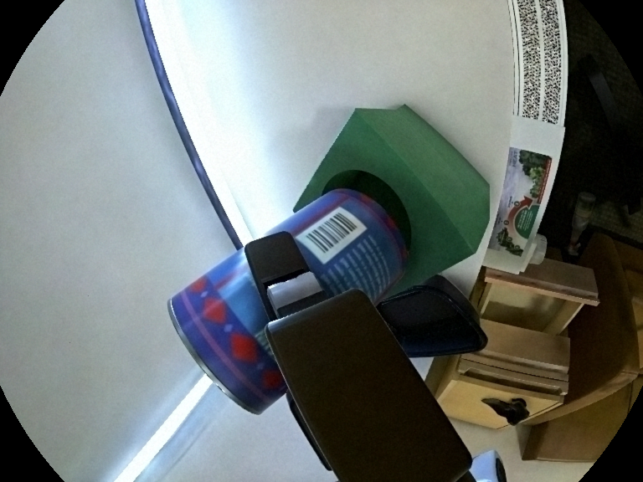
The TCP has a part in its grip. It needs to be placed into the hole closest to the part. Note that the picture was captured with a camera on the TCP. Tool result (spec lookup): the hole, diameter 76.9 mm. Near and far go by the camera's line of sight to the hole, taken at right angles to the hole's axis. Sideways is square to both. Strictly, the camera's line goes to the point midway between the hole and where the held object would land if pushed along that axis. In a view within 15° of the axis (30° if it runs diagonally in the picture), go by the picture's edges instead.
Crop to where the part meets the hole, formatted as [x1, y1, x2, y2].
[140, 30, 530, 420]
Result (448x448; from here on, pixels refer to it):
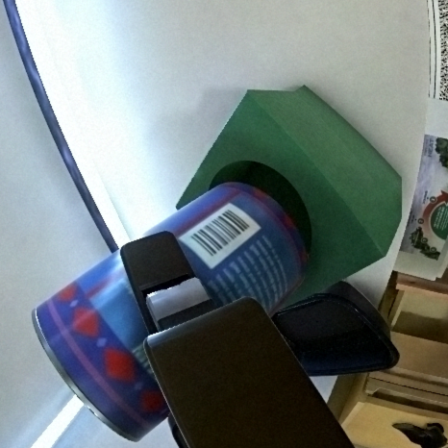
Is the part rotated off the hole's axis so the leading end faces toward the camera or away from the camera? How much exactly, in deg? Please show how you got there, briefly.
If it were straight, the part would be seen about 45° from end-on
It's seen about 55° from end-on
Its rear end leans 55 - 45 = 10° away from the camera, so its leading end points toward the camera
=> 10° toward
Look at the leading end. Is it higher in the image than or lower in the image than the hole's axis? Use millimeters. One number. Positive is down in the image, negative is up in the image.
7.6
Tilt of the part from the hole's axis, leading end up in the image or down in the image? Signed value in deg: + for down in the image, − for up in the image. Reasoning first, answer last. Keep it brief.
Leading end at (253, 240)
50 mm back along its center line: (188, 294)
If it were straight, that would be at (188, 282)
The difference has a component of 10.6 px down in the image
At about 2.1 px/mm, that's 10.6 / 2.1 = 5.0 mm
Its rear end leans asin(5.0 / 50) = 6° that way, so its leading end points up in the image
=> -6
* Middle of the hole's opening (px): (253, 224)
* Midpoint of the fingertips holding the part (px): (148, 277)
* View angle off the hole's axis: 43°
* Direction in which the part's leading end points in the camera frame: [0.71, -0.53, 0.46]
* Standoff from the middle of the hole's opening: 8.0 mm
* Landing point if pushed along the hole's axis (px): (261, 234)
